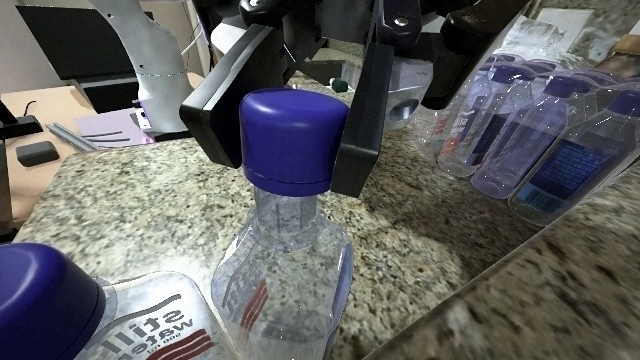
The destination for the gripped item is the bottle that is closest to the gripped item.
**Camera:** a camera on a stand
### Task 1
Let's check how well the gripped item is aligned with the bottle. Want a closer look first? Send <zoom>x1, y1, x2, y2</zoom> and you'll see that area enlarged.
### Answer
<zoom>150, 90, 380, 320</zoom>
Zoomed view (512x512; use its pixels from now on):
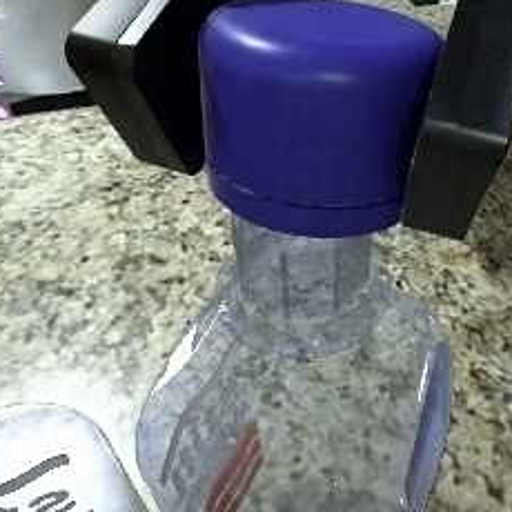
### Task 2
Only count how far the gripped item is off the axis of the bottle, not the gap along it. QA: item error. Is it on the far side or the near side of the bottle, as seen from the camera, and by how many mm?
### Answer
Near side, 8.2 mm
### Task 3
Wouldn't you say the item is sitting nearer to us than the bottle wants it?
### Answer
Yes
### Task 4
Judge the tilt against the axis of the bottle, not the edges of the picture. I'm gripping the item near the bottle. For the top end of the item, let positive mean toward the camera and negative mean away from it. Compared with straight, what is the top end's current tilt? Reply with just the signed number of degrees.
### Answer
-5
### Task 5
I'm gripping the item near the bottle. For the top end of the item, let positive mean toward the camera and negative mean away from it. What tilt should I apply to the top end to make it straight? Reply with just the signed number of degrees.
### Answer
5
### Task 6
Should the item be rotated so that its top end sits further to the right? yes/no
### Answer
no
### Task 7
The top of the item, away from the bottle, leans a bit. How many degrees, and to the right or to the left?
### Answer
4° to the right
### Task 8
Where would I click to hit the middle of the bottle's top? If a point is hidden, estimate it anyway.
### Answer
(301, 203)
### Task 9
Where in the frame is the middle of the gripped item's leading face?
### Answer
(320, 174)
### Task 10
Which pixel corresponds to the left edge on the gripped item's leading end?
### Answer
(208, 169)
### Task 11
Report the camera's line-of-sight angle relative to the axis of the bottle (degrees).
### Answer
51
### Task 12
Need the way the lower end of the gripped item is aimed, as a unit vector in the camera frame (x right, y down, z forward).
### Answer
[-0.13, 0.84, 0.53]
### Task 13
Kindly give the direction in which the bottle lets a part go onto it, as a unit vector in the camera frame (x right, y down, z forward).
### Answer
[-0.07, 0.78, 0.62]
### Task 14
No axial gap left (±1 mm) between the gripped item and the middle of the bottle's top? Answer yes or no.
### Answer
no
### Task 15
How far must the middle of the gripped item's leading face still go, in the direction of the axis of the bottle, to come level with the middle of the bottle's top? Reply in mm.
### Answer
11.6 mm
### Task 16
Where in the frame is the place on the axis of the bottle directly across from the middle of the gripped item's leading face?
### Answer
(298, 142)
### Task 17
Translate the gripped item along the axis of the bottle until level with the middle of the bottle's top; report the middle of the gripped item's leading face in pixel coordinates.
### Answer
(320, 237)
